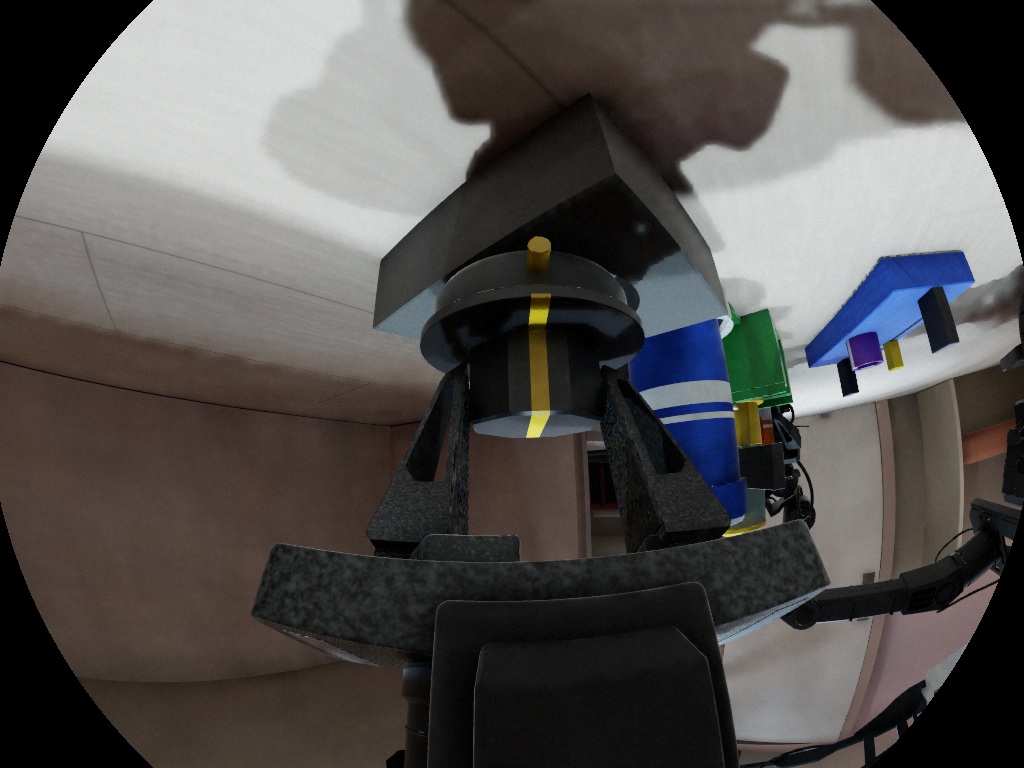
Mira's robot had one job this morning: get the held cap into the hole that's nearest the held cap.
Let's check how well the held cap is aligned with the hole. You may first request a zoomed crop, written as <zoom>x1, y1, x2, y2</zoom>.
<zoom>190, 0, 760, 570</zoom>
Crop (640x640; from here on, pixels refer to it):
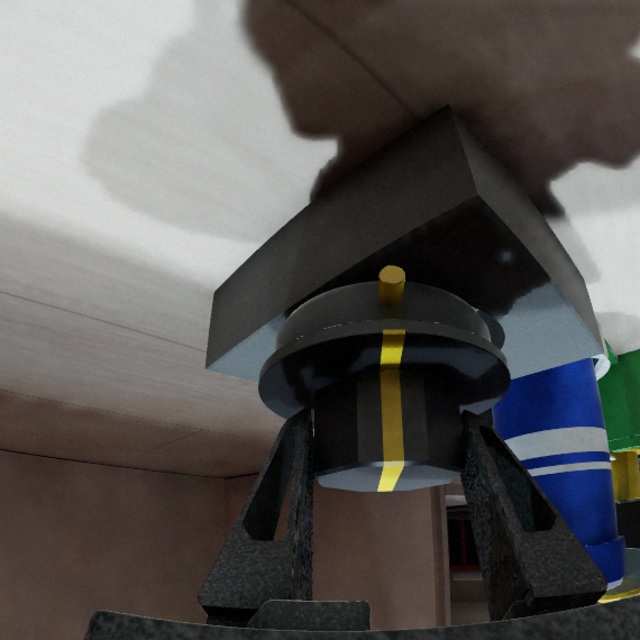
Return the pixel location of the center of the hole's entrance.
(409, 350)
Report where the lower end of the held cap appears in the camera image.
(382, 342)
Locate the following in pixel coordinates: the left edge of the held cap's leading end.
(283, 350)
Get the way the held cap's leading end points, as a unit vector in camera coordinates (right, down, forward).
[-0.02, -0.95, 0.30]
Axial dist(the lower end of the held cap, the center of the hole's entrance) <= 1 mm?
no
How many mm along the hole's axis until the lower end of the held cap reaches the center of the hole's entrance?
12 mm
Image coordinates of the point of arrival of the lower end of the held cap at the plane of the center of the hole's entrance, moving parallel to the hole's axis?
(380, 310)
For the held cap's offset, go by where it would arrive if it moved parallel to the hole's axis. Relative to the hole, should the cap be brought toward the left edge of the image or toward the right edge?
It should be brought toward the right edge.
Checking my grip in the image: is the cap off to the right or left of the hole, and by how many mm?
Left, 10 mm
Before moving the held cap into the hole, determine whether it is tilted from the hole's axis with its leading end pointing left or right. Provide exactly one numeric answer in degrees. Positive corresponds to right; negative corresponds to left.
1
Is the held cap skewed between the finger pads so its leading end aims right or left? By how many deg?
0°
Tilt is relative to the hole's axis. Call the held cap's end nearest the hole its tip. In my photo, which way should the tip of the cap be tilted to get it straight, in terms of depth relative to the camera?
Toward the camera
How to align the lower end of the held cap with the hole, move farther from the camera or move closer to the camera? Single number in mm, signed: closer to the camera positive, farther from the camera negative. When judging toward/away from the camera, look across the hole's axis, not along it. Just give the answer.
-35
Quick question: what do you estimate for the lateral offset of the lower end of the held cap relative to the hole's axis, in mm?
36
